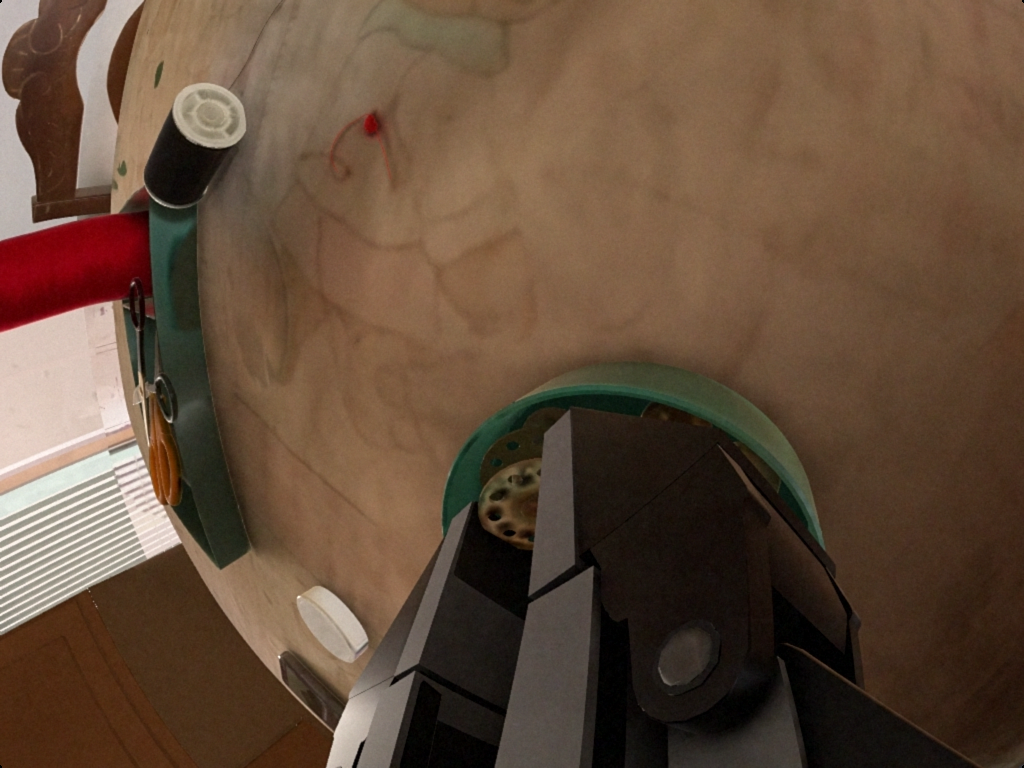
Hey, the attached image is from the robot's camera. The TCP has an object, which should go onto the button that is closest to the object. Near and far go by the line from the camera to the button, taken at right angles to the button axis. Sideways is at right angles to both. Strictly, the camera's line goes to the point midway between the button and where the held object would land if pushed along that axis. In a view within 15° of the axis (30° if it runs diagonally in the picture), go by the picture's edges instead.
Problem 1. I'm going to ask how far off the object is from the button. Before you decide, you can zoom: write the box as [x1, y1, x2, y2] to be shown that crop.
[440, 340, 660, 560]
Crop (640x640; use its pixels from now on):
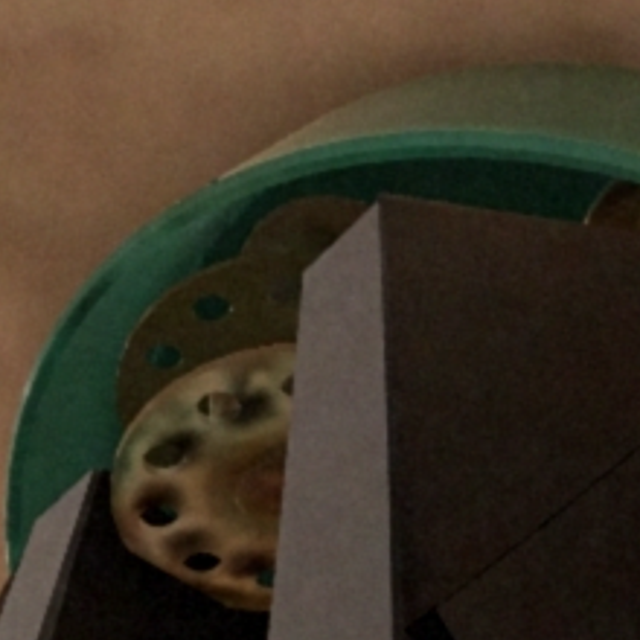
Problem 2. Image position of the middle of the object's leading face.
[273, 383]
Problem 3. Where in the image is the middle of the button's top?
[333, 313]
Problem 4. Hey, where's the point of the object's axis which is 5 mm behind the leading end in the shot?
[279, 432]
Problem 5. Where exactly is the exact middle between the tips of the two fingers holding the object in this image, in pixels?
[356, 515]
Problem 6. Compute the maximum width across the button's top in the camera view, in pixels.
234
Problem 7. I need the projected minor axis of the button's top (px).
194
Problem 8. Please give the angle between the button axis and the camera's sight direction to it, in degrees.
34.3
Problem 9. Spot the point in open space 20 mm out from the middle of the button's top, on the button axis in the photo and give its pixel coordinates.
[203, 437]
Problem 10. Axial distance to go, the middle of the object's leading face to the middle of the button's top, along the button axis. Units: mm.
14.5 mm
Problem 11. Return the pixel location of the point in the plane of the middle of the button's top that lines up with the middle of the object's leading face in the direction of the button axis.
[360, 298]
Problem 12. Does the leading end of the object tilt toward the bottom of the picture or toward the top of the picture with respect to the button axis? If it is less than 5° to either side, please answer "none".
up
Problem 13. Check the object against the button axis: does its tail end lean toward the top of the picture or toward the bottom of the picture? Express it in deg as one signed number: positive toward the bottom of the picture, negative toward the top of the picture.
+28.9
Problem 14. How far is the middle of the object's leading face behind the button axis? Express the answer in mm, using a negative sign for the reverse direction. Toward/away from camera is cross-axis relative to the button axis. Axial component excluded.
-2.6
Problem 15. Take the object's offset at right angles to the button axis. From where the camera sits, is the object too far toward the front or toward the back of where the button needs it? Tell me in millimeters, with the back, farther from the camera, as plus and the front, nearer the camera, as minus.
-2.6 mm
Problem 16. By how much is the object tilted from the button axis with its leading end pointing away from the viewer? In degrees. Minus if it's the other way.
+13.6
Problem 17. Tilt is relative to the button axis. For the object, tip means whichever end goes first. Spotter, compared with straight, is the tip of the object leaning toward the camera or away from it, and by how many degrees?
Away from the camera, 13.6°
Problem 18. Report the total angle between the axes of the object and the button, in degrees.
31.7
